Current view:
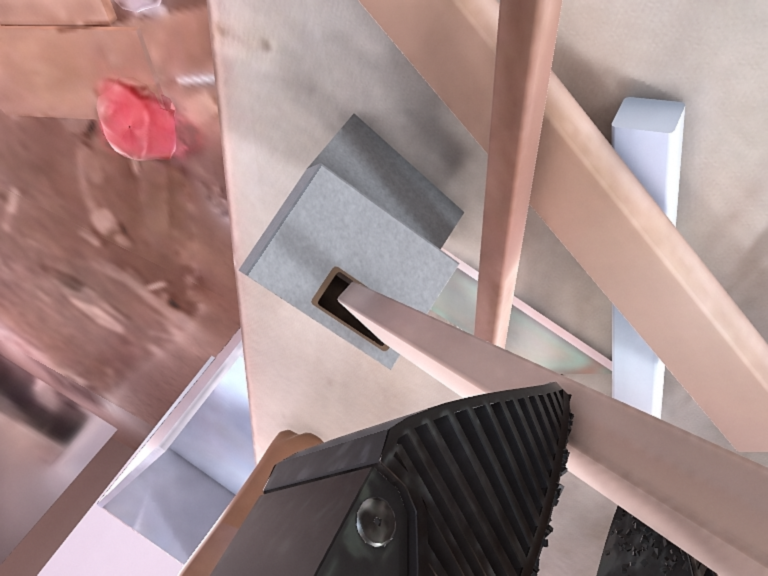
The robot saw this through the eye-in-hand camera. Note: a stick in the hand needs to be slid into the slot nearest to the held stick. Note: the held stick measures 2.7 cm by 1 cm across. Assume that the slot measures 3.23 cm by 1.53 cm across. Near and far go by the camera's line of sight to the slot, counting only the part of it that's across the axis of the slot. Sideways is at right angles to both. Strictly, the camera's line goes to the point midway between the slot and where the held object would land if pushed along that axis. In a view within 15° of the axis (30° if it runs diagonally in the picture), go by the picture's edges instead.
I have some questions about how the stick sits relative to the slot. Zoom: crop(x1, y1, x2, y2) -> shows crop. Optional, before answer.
crop(250, 200, 480, 430)
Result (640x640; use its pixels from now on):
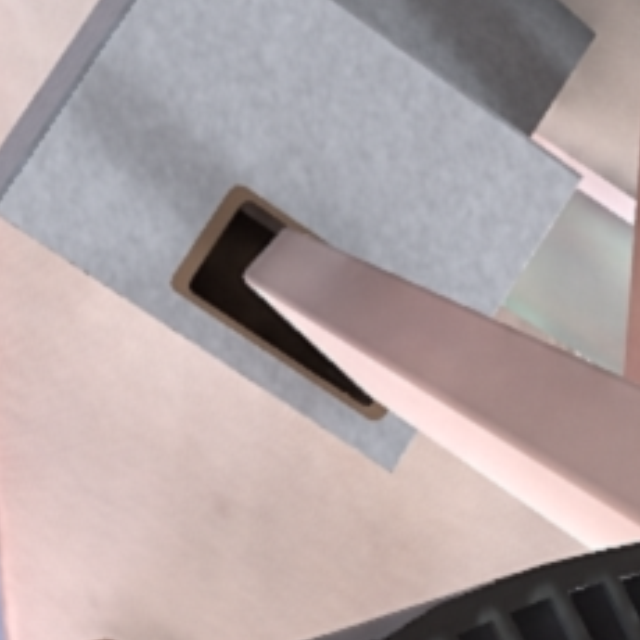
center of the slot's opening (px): (308, 304)
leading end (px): (332, 313)
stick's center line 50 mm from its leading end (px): (428, 369)
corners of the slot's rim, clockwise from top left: (245, 196), (427, 320), (369, 410), (185, 288)
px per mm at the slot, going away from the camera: 6.8
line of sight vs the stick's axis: 15°
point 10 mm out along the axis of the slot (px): (325, 312)
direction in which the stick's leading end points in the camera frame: [-0.25, -0.10, 0.96]
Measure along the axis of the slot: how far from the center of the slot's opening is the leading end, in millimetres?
Hard to tell from nearly end-on: roughly 0 to 8 mm. A side view would settle it.
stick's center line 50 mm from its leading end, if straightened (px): (435, 358)
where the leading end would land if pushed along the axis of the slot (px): (329, 312)
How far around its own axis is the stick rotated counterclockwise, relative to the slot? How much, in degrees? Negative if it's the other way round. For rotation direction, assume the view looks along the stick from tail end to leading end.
-9
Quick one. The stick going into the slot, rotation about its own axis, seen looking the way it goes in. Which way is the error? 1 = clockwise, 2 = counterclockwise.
1
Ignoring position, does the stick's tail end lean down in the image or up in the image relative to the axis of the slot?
down
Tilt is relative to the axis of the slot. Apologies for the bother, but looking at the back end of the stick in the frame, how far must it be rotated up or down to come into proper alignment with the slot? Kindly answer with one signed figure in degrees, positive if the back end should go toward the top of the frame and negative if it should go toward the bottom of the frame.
+2°
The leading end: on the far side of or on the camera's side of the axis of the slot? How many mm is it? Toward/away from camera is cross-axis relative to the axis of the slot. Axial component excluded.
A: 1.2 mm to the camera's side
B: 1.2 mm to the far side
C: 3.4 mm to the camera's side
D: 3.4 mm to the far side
D
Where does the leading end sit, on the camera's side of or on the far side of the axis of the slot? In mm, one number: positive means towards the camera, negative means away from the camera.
-3.4
